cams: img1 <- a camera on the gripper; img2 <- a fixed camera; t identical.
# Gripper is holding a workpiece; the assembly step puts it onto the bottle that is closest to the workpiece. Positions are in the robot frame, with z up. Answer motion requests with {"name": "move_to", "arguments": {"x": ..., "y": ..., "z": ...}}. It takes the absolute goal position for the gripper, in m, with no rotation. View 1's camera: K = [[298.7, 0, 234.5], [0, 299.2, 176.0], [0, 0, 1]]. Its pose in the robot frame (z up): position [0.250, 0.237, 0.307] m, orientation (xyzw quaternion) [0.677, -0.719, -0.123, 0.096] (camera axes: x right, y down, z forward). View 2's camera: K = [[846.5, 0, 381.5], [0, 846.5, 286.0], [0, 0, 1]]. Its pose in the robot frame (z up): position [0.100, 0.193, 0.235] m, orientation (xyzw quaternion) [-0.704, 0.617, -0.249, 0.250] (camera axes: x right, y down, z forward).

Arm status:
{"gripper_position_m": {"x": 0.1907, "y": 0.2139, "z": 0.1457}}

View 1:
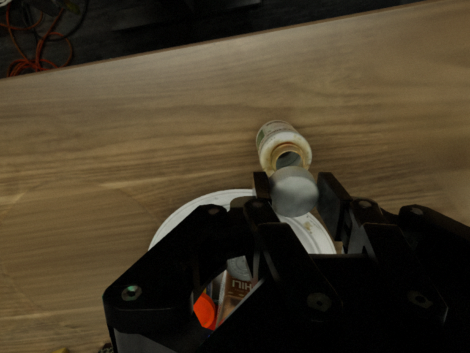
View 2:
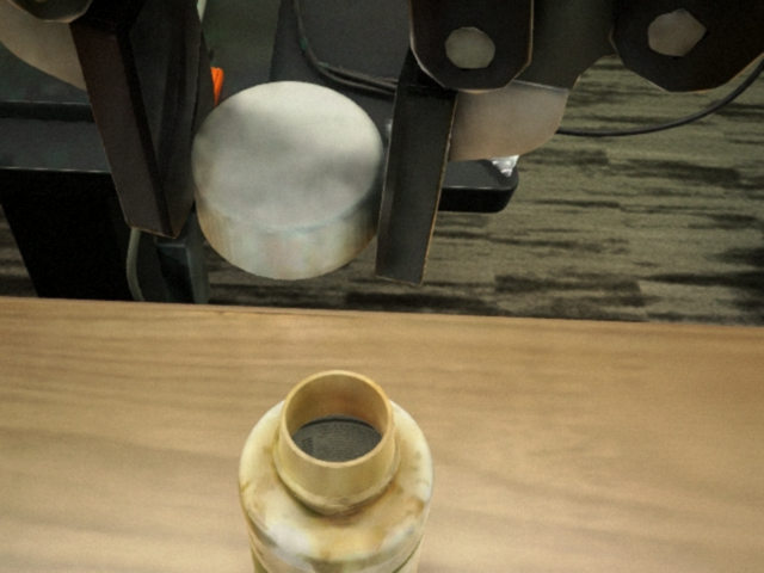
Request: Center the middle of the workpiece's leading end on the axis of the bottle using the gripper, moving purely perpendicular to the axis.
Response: {"name": "move_to", "arguments": {"x": 0.1884, "y": 0.2065, "z": 0.1457}}

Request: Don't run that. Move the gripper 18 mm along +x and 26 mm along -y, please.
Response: {"name": "move_to", "arguments": {"x": 0.2087, "y": 0.1879, "z": 0.1457}}
